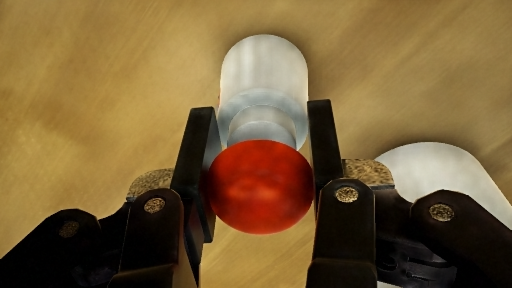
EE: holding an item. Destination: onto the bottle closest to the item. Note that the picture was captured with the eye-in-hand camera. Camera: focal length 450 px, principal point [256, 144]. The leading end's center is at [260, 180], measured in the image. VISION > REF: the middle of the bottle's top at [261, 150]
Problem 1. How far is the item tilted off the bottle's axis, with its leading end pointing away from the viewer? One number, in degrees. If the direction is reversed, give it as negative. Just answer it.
-1
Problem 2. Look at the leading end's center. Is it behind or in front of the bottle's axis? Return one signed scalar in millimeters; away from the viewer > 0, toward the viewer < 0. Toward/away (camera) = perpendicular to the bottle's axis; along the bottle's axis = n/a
-2
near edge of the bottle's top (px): [262, 121]
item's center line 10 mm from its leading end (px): [259, 206]
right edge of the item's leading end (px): [313, 182]
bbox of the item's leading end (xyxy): [207, 138, 313, 216]
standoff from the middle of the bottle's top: 16 mm
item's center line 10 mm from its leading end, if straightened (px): [259, 205]
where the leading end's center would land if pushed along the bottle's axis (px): [262, 144]
